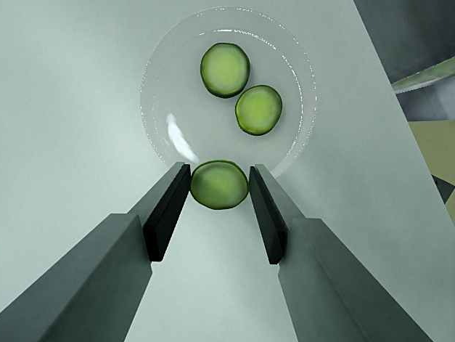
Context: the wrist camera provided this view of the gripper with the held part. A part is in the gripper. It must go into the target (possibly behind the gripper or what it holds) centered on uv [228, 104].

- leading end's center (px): [220, 184]
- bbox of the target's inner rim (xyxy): [142, 9, 315, 189]
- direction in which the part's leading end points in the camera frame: [0.01, -0.49, 0.87]
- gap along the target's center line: 14.0 mm
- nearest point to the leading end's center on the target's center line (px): [230, 95]
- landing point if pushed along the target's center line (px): [220, 180]
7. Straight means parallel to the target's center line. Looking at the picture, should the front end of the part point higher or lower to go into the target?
lower
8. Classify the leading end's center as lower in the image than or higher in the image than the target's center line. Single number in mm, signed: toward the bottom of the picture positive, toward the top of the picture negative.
45.2
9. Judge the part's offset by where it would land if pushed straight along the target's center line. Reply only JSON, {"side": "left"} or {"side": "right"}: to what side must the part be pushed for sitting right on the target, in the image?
{"side": "right"}
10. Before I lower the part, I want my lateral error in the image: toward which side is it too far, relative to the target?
The left.
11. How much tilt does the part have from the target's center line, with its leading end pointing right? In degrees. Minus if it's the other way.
1
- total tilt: 23 degrees
